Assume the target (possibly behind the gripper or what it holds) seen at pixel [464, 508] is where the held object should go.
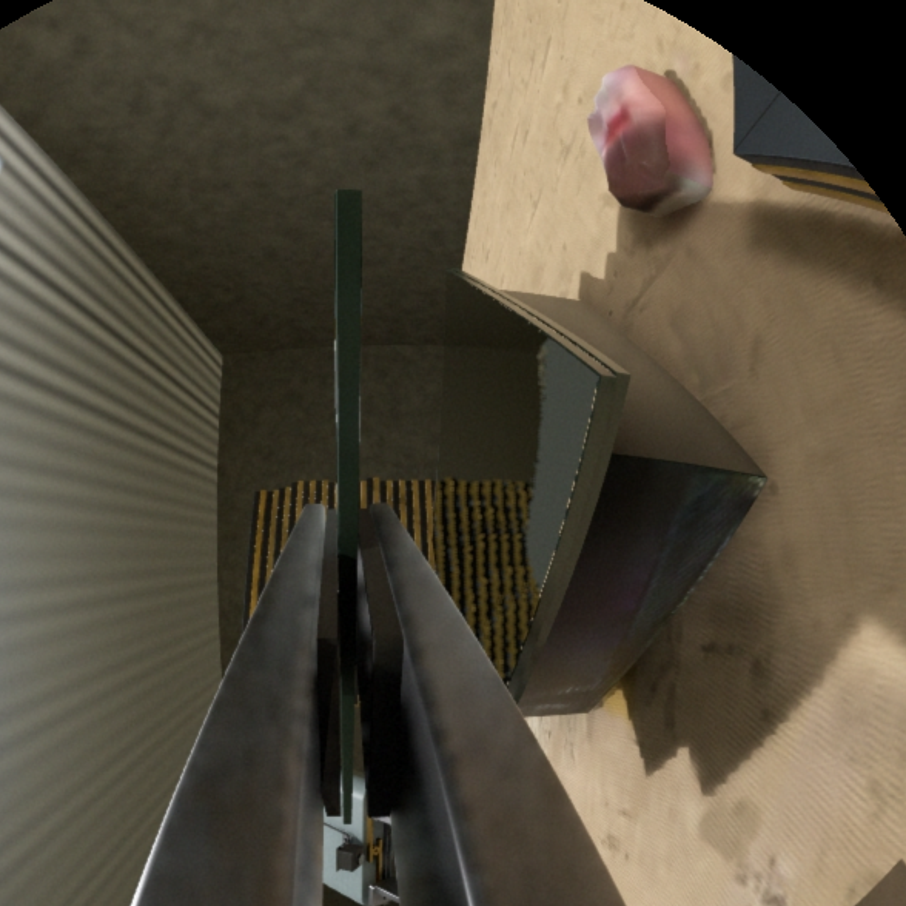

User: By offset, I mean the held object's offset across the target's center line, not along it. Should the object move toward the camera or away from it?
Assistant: away

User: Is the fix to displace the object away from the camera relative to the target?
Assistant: Yes

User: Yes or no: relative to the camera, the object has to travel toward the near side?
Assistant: No

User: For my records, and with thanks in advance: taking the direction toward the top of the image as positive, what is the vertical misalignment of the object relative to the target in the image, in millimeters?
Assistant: +7.6 mm

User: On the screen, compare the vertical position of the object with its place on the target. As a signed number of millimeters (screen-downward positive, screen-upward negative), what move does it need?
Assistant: +7.6 mm

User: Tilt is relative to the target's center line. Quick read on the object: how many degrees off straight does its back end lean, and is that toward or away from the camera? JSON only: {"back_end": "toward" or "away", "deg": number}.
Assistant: {"back_end": "toward", "deg": 5}

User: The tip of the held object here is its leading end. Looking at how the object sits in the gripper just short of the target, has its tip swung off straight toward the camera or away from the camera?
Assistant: Its tip has swung 5° away from the camera.

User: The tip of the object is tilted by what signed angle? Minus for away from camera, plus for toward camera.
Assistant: -5°
